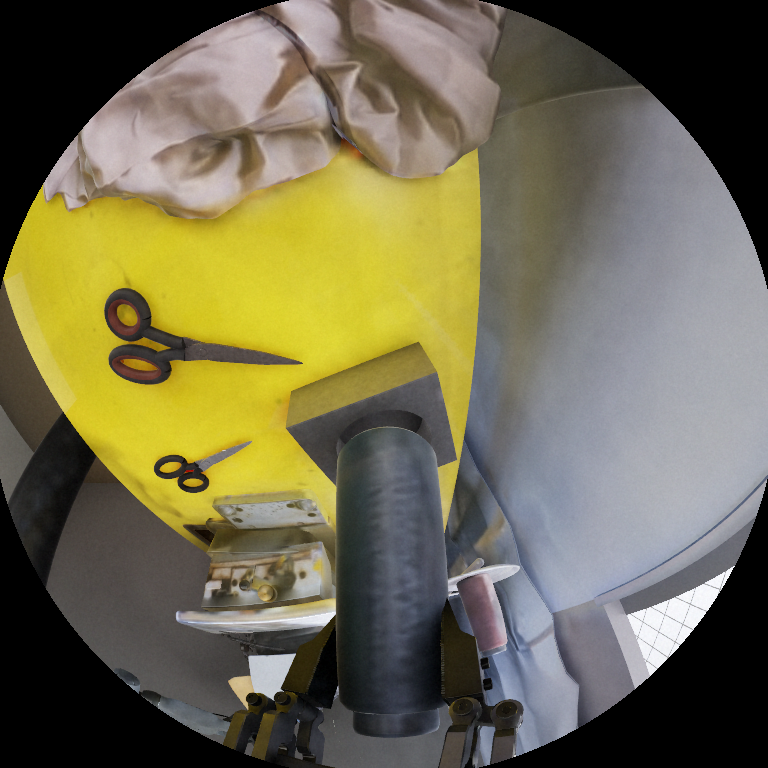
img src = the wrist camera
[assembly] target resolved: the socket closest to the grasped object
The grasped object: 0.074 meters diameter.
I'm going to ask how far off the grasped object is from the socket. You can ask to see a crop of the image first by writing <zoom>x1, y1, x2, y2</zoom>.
<zoom>160, 308, 620, 768</zoom>
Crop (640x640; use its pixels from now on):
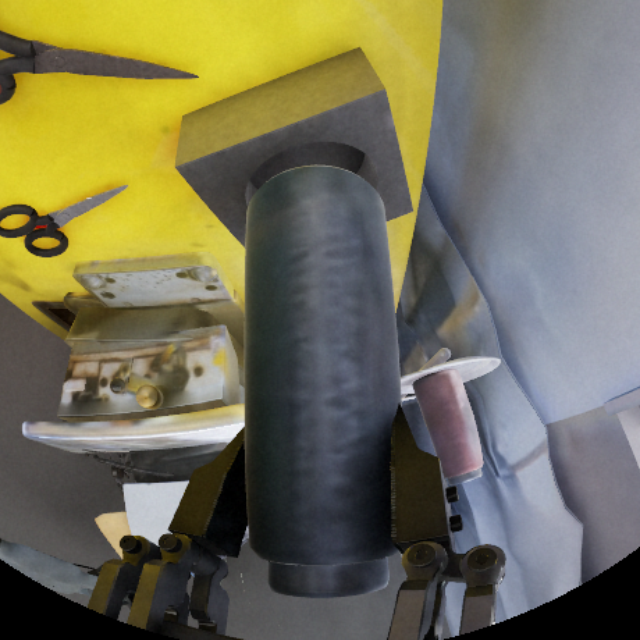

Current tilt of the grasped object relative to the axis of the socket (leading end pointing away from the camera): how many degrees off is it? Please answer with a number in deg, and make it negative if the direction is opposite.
+9

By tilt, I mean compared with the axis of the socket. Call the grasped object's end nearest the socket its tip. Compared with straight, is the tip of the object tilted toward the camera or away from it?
The tip is tilted 9° away from the camera.

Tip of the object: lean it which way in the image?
Left

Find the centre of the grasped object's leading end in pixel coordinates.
[315, 215]

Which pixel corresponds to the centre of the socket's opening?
[313, 192]

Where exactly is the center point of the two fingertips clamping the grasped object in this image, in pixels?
[325, 411]

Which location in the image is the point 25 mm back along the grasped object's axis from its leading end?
[317, 250]

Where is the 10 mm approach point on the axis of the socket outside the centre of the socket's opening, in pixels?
[316, 206]

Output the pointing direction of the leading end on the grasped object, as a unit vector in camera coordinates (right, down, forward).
[-0.01, -0.47, 0.88]

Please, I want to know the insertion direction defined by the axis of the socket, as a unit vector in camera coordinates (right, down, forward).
[-0.17, -0.58, 0.80]

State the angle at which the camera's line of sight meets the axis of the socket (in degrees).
50

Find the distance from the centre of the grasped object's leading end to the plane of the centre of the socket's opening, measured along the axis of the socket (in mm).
16.1

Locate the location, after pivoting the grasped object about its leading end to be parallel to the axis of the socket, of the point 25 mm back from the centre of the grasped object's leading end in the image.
[324, 253]

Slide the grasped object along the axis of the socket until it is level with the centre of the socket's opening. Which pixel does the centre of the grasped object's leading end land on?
[310, 193]
